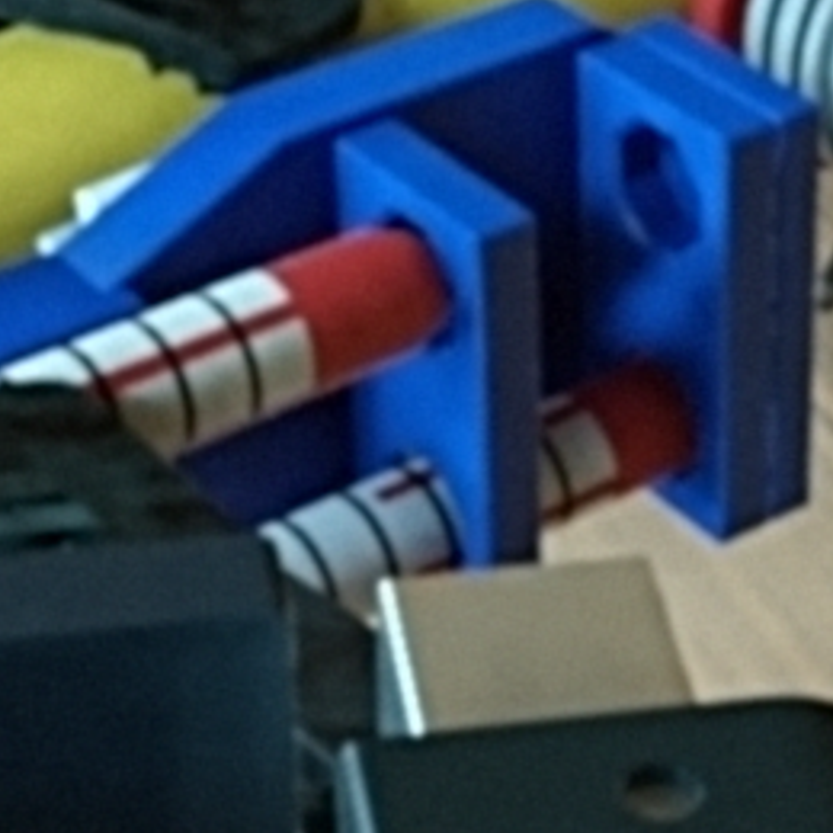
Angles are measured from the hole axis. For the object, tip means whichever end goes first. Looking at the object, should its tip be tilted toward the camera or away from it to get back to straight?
toward
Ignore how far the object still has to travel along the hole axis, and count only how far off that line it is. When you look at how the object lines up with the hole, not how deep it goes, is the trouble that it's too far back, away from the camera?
No
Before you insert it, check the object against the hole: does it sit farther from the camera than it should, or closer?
Closer
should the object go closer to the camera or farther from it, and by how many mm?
farther from the camera, 3.0 mm
